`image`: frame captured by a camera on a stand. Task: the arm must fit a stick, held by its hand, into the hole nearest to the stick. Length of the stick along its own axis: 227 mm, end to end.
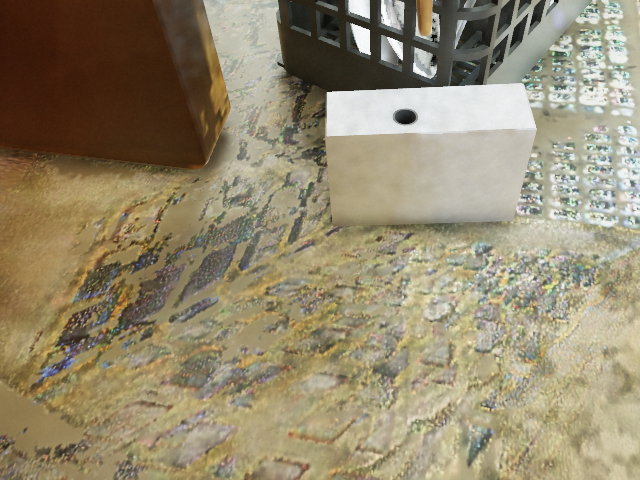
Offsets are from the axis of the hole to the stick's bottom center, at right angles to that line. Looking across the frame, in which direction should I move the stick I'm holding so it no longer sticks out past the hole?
To the left.
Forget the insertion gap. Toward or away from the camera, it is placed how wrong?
Too much toward the camera
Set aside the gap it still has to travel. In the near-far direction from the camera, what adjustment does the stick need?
Move it farther from the camera.
